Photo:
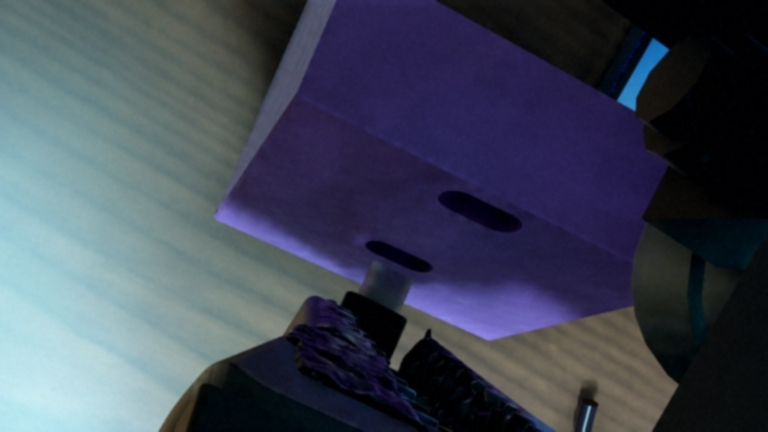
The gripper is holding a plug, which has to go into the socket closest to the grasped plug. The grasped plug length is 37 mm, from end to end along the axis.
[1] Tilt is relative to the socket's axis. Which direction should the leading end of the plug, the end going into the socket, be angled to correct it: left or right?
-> left
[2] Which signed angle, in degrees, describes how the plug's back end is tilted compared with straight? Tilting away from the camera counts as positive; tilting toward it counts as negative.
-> +7.8°
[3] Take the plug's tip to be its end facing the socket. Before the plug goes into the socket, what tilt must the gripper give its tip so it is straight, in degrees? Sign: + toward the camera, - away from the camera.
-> -7.8°
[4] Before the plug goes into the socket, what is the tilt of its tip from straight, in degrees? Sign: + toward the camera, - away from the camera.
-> +7.8°
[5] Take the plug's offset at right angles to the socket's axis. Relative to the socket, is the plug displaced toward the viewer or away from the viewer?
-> Toward the viewer
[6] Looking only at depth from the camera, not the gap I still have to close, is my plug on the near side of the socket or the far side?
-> It's on the near side.
